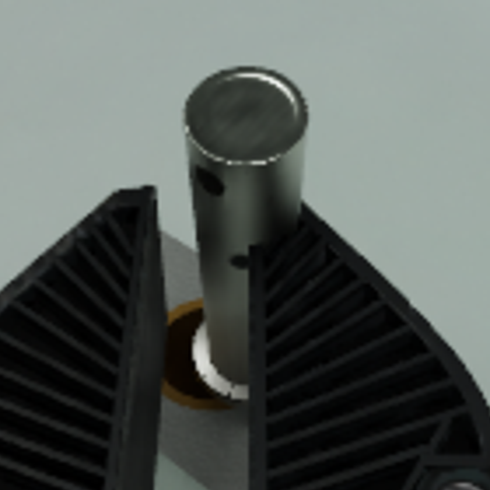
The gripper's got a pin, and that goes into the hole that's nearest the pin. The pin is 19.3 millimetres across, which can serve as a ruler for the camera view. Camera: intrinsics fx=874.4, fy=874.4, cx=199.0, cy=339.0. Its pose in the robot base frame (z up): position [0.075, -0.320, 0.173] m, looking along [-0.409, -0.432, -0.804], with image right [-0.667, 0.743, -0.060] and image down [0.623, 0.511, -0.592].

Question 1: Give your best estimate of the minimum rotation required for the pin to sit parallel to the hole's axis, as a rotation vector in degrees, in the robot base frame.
[8, -8, 0]
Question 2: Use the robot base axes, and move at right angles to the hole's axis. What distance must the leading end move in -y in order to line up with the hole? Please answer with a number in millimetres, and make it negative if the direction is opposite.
7
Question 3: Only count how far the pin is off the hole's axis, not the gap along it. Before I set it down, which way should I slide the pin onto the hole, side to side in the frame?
Left
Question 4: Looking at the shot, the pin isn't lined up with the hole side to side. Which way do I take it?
Left
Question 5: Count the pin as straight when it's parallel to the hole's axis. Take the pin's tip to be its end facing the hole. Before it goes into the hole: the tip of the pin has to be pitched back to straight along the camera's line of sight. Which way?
Toward the lens
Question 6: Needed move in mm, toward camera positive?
-4 mm
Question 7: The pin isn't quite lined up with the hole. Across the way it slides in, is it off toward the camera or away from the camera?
toward
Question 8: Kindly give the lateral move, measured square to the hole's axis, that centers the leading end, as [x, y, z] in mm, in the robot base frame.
[1.3, -7.2, 0.0]
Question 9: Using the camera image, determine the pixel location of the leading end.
x=248, y=356
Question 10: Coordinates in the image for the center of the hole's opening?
x=213, y=351
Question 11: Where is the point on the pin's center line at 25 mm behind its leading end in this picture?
x=247, y=286
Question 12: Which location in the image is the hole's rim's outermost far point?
x=211, y=306
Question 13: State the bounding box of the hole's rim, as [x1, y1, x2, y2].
[155, 306, 270, 400]
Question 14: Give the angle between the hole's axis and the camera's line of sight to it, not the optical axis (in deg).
36°
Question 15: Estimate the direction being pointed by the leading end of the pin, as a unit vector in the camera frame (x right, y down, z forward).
[0.06, 0.42, 0.90]
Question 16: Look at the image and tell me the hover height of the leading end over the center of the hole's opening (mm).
4 mm
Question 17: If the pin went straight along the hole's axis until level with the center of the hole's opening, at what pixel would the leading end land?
x=248, y=367
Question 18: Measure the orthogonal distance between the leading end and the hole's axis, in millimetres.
7 mm
